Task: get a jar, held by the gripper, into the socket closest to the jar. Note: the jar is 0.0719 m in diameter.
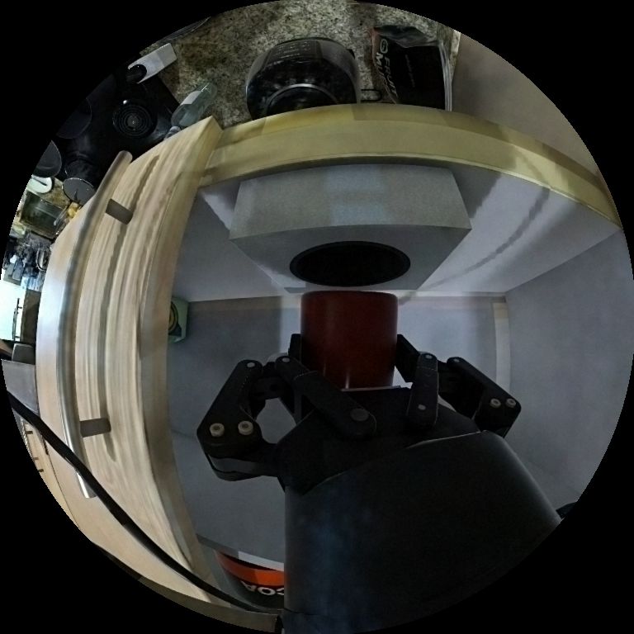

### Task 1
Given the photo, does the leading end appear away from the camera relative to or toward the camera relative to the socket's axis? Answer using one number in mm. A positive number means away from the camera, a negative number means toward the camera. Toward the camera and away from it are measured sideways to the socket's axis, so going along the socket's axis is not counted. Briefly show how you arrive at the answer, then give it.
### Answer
Leading end at [349, 293], socket at [350, 269]
Gap along the axis ≈ 11.7 mm
Pushed straight in, it lands at [349, 278]
Its miss has a component of 8.3 px away from the camera
Scale that way ≈ 0.48 px/mm
Offset = 8.3 / 0.48 = 17.3 mm
=> 17.3

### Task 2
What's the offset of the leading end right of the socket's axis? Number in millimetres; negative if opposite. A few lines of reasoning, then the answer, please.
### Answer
Leading end at [349, 293], socket at [350, 269]
Gap along the axis ≈ 11.7 mm
Pushed straight in, it lands at [349, 278]
Its miss has a component of 1.4 px left
Scale that way ≈ 1.4 px/mm
Offset = 1.4 / 1.4 = 1.0 mm
=> -1.0

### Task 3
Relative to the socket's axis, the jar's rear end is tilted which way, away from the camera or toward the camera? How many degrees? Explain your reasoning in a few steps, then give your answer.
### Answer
If it were straight, the jar would be seen about 75° from end-on
It's seen about 87° from end-on
Its rear end leans 87 - 75 = 12° away from the camera, so its leading end points toward the camera
=> away, 12°

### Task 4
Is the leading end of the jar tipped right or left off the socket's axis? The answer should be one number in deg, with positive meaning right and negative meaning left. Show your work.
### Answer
Leading end at [349, 293]
50 mm back along its center line: [347, 359]
If it were straight, that would be at [350, 361]
The difference has a component of 3.3 px left
At about 1.36 px/mm, that's 3.3 / 1.36 = 2.4 mm
Its rear end leans asin(2.4 / 50) = 3° that way, so its leading end points right
=> 3

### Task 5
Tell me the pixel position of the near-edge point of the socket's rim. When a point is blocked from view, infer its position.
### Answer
[349, 244]

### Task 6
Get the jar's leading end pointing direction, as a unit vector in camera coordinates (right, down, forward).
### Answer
[0.02, -1.00, -0.06]

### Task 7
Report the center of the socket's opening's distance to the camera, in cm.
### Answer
15.0 cm
